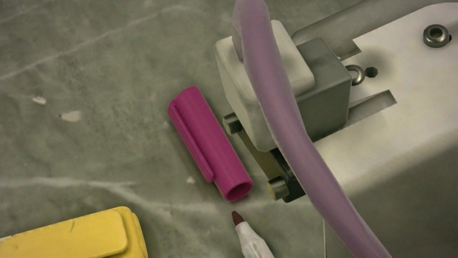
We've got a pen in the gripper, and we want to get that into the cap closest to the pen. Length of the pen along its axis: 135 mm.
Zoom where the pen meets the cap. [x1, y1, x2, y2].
[170, 158, 270, 258]
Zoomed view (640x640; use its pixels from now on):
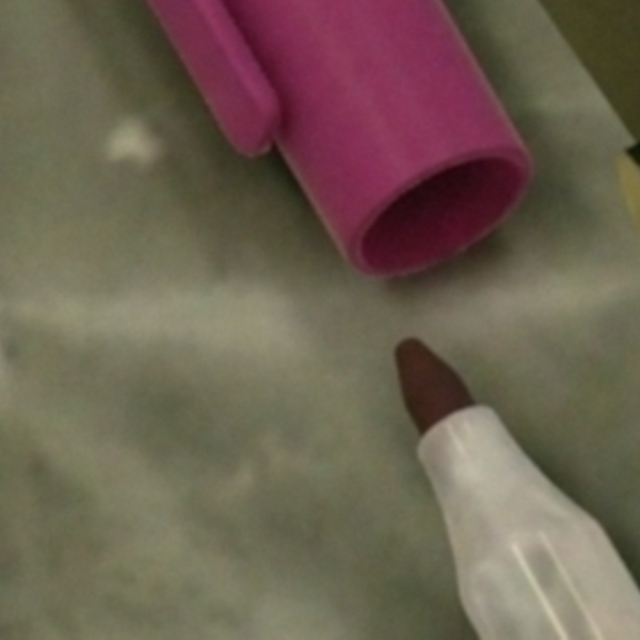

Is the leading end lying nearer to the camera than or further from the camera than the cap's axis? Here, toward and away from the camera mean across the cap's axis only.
nearer

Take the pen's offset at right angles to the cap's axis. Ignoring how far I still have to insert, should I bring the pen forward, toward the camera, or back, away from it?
I should bring it back.

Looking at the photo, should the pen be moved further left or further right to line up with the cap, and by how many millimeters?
Further right, 4.9 mm

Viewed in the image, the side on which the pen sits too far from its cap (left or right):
Left

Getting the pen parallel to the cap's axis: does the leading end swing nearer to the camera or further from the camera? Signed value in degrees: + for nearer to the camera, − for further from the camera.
-1.0
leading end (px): [403, 341]
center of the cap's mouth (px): [441, 213]
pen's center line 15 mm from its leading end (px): [541, 583]
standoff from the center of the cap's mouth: 8.1 mm
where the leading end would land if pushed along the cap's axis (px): [330, 213]
